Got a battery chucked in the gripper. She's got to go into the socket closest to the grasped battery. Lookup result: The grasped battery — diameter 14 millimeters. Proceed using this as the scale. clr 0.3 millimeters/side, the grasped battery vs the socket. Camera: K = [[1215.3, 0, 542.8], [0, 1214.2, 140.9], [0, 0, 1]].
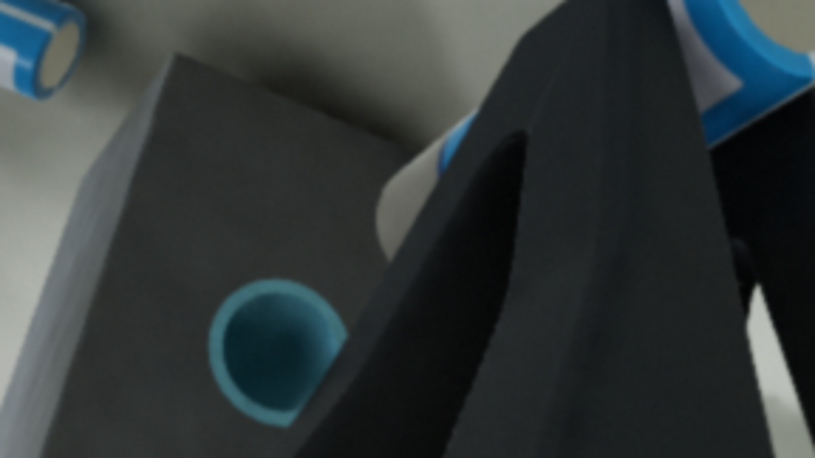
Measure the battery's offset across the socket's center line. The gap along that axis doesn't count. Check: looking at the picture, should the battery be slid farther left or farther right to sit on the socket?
Farther left
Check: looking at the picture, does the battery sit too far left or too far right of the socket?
Too far right
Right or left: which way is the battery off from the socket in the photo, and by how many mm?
Right, 1.0 mm
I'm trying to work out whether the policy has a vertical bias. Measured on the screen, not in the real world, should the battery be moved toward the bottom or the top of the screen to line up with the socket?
Bottom
